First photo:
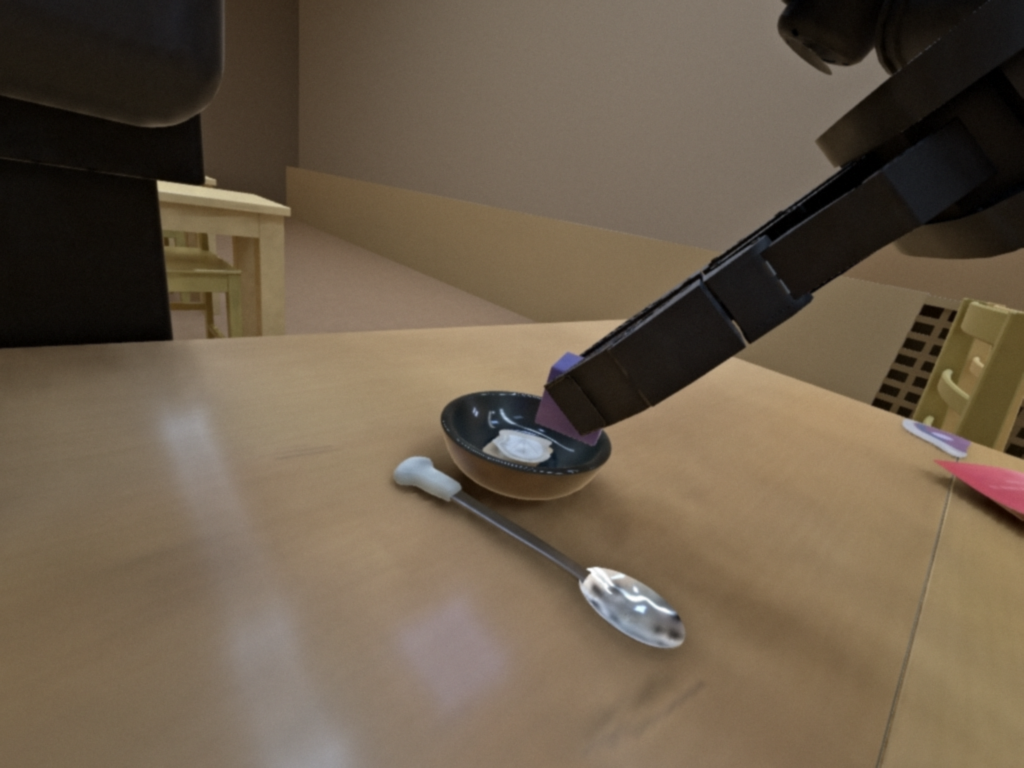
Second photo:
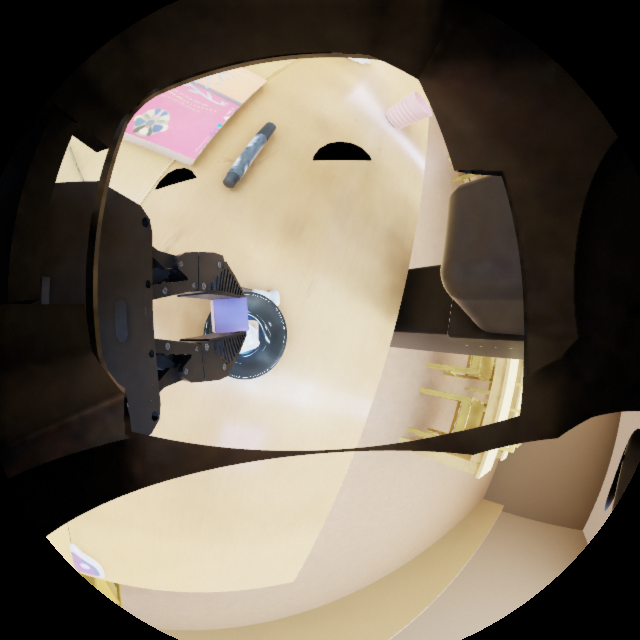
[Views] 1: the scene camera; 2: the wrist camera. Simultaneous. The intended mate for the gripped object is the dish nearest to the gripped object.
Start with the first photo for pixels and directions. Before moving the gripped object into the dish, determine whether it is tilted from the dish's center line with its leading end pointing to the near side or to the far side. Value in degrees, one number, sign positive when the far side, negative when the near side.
1
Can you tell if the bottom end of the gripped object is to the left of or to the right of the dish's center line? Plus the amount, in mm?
21.7 mm right
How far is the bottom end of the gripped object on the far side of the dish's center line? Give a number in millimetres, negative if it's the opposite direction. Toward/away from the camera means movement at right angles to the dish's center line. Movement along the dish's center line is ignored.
-28.4
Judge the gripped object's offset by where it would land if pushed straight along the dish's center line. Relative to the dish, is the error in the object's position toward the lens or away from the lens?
Toward the lens
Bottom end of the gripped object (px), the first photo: [570, 423]
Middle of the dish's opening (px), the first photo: [526, 424]
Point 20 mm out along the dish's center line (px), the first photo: [533, 392]
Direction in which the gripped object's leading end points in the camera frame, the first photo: [-0.24, 0.89, 0.39]
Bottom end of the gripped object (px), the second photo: [226, 315]
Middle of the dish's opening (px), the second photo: [248, 336]
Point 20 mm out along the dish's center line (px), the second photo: [254, 337]
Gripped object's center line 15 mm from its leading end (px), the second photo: [228, 315]
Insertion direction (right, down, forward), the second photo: [-0.58, -0.01, 0.82]
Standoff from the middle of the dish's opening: 20.1 mm
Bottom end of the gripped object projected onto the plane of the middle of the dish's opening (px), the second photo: [221, 315]
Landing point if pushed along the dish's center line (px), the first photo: [561, 459]
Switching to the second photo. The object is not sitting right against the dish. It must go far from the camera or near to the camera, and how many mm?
Far from the camera, by 31.1 mm.
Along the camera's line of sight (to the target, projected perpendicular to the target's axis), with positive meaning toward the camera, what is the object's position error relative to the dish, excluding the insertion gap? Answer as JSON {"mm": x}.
{"mm": 31.1}
